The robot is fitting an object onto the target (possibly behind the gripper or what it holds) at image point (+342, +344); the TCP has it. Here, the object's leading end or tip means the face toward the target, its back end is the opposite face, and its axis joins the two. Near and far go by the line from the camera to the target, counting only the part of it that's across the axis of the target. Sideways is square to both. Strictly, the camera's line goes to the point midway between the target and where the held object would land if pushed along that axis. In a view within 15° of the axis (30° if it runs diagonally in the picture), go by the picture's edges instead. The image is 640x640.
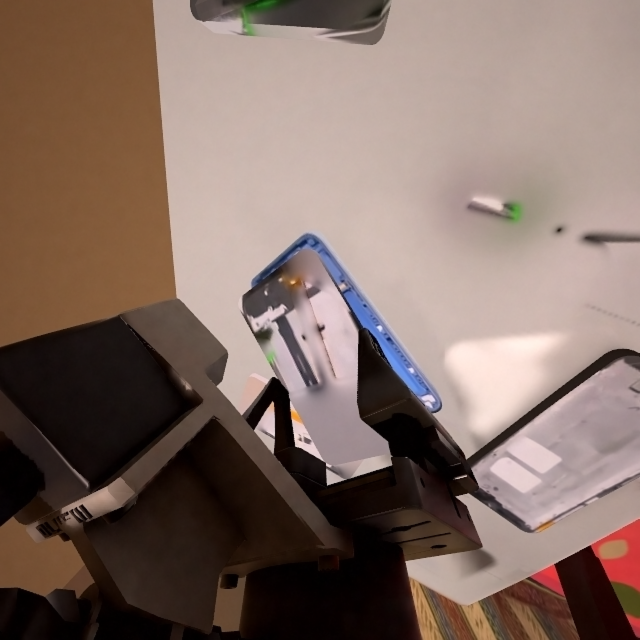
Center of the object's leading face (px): [324, 364]
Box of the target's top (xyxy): [246, 223, 447, 432]
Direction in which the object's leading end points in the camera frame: [0.31, -0.17, 0.93]
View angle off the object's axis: 26°
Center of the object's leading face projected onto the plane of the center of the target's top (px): [339, 340]
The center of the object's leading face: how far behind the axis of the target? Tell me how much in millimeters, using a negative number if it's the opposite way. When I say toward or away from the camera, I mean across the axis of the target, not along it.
-1.4
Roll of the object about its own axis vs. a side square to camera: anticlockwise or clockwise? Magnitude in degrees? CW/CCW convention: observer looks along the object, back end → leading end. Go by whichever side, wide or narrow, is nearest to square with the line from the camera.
Clockwise, 19°
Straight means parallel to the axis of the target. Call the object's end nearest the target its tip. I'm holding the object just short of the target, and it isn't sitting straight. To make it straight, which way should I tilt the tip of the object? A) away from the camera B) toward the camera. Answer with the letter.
B
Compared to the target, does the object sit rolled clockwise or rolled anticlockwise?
Clockwise
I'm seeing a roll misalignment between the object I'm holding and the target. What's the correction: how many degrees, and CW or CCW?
3° CCW
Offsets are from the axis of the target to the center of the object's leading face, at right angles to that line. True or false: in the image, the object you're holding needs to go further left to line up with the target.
False
